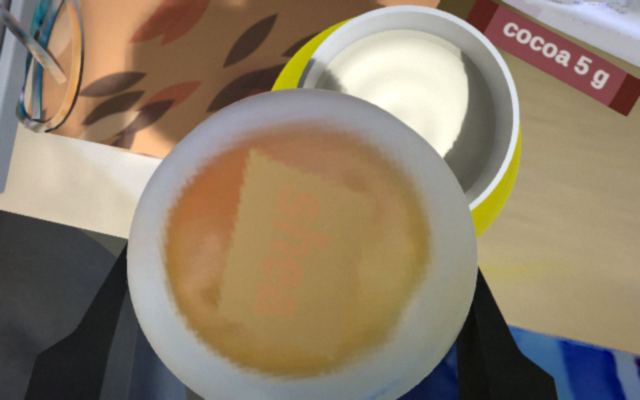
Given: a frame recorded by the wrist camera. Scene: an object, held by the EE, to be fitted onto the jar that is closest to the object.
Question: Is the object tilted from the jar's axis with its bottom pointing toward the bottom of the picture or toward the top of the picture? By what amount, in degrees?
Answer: Up, 10.8 deg
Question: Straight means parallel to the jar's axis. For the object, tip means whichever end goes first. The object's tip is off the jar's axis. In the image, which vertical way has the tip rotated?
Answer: Up
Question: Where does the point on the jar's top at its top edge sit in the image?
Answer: (404,4)
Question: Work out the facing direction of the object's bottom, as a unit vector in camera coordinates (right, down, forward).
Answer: [-0.04, -0.25, 0.97]
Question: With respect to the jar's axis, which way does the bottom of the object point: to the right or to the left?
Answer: Left
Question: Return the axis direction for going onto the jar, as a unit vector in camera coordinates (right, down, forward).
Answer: [0.08, -0.06, 0.99]
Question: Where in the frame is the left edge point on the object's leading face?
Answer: (144,252)
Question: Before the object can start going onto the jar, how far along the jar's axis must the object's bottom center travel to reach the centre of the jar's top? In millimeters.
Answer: Can't tell exactly from nearly end-on: roughly 29 to 47 mm. A side view would help.
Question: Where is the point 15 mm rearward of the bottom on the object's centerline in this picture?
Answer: (304,272)
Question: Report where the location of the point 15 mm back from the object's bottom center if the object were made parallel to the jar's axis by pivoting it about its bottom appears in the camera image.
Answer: (294,257)
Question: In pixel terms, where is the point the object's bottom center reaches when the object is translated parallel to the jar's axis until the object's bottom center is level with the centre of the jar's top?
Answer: (317,229)
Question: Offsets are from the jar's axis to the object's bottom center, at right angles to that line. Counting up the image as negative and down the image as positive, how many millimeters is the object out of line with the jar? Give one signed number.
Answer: +30.2 mm
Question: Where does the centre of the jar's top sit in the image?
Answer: (403,119)
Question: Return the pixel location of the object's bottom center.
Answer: (303,247)
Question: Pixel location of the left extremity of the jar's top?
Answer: (291,120)
